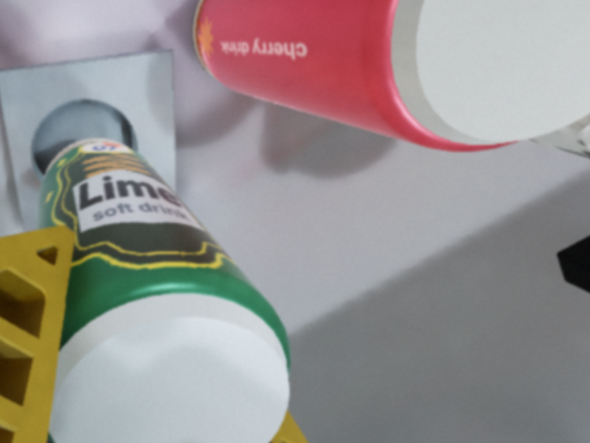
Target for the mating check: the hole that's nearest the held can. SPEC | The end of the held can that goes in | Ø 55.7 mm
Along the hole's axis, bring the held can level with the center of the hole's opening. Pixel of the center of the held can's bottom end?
[92, 176]
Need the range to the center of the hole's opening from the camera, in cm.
20.2 cm
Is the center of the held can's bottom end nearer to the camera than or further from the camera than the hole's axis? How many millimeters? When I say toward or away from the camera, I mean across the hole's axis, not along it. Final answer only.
13.9 mm further
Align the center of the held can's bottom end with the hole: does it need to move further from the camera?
No
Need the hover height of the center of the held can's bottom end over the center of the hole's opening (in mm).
19.1
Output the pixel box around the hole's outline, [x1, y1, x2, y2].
[30, 99, 137, 202]
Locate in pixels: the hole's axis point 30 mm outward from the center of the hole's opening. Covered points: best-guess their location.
[89, 171]
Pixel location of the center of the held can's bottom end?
[95, 189]
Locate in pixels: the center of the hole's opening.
[84, 153]
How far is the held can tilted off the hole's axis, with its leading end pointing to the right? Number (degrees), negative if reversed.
-1
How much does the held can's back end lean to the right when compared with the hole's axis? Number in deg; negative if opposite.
1
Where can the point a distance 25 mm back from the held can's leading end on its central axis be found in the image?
[102, 210]
